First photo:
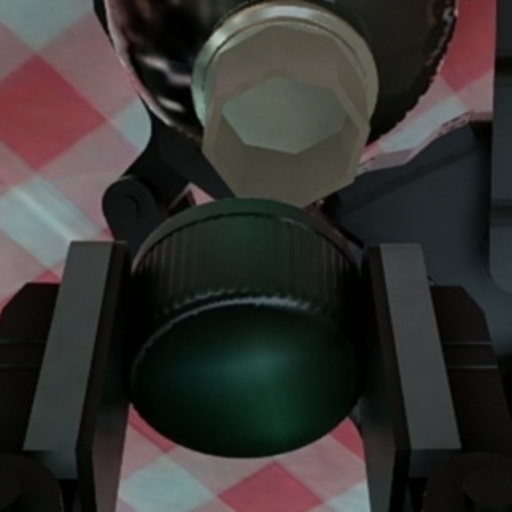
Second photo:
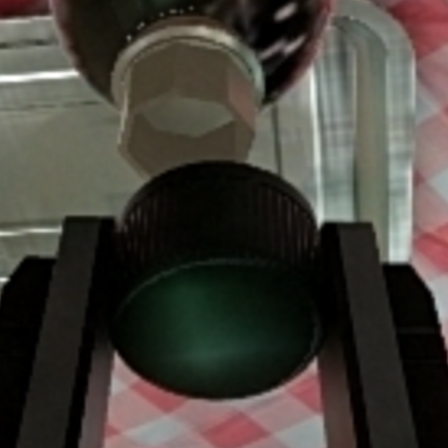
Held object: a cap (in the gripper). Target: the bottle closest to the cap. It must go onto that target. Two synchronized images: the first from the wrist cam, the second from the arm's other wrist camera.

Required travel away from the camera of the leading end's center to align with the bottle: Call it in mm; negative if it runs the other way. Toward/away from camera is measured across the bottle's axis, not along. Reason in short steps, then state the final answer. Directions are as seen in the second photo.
The second photo: leading end at (218, 237), bottle at (186, 143)
The first photo: leading end at (245, 286), bottle at (285, 140)
Let g be the gap along the axis, d the offset away from the second photo's camera, and s the offset to the right in the second photo
s ≈ 5.3 mm
In the second photo it looks 13.4 mm out along the axis: 0.68 g + 0.73 d - 0.02 s = 13.4
In the first photo it looks 18.9 mm out along the axis: 0.53 g - 0.85 d - 0.03 s = 18.9
Solving: g = 26.3 mm, d = -6.0 mm
Answer: 6.0
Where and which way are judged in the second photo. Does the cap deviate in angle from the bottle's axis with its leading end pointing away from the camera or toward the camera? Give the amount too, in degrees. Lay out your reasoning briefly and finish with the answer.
If it were straight, the cap would be seen about 48° from end-on
It's seen about 45° from end-on
Its back end leans 48 - 45 = 3° toward the camera, so its leading end points away from the camera
Answer: away, 3 degrees
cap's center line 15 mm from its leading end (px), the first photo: (244, 369)
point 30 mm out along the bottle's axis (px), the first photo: (287, 266)
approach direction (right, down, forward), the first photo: [-0.05, -0.56, 0.82]
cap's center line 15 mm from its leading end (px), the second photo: (217, 320)
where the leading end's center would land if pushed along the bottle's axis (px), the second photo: (217, 117)
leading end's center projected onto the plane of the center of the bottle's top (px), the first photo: (248, 174)
